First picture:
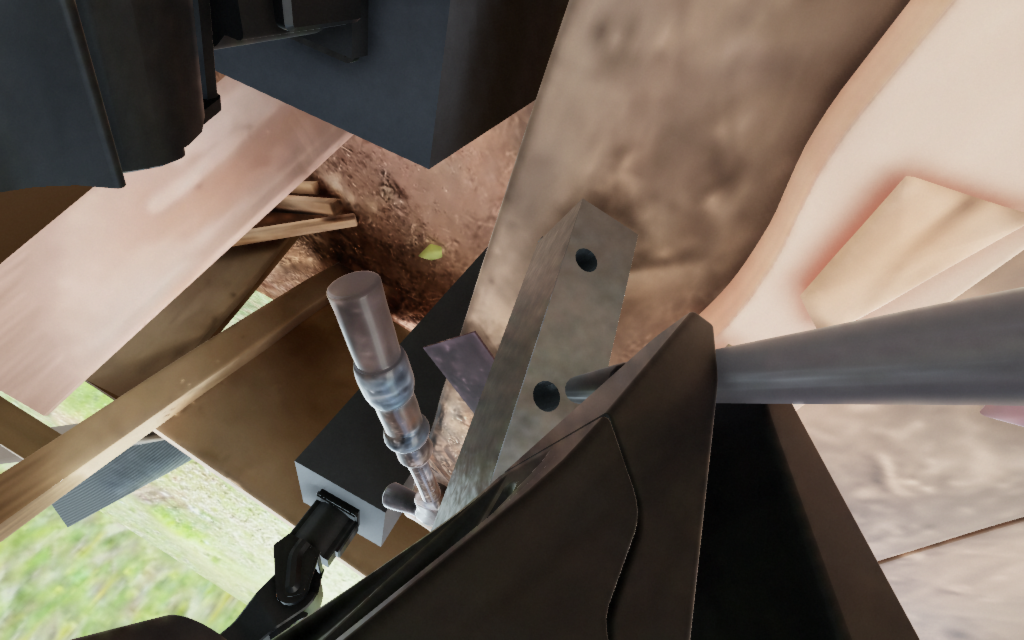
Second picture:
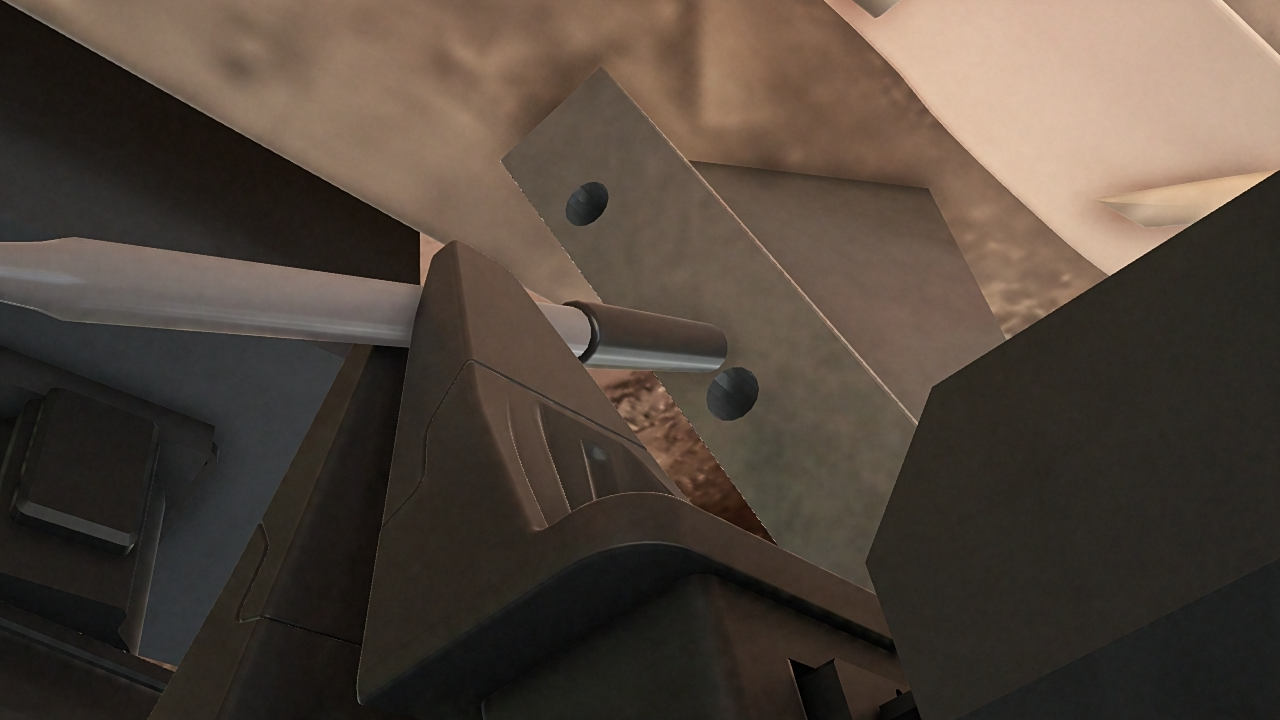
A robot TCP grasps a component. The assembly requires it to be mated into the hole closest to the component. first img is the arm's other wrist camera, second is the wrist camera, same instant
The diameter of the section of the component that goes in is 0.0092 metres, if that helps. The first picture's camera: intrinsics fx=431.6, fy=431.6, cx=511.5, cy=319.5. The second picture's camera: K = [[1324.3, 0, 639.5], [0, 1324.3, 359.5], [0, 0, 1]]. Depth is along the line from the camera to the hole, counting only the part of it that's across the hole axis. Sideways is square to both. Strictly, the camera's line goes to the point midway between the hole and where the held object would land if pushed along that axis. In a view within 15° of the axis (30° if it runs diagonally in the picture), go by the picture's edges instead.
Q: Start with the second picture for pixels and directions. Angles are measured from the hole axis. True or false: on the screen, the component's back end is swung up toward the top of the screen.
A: False
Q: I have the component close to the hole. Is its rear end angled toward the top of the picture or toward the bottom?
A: Bottom
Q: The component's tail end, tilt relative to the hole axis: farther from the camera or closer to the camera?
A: Closer
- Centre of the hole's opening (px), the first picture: [546, 396]
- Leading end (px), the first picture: [576, 389]
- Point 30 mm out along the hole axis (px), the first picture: [600, 377]
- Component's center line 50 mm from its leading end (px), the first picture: [644, 383]
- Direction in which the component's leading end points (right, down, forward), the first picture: [-0.12, 0.18, 0.98]
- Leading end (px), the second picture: [709, 348]
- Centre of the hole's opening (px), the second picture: [732, 393]
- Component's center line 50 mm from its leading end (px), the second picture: [542, 330]
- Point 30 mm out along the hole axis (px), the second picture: [651, 324]
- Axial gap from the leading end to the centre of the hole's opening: 13.1 mm
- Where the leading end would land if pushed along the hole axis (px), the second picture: [742, 377]
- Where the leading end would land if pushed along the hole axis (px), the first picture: [555, 396]
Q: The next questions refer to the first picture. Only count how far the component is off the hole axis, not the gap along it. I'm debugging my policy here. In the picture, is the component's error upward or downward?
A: Downward
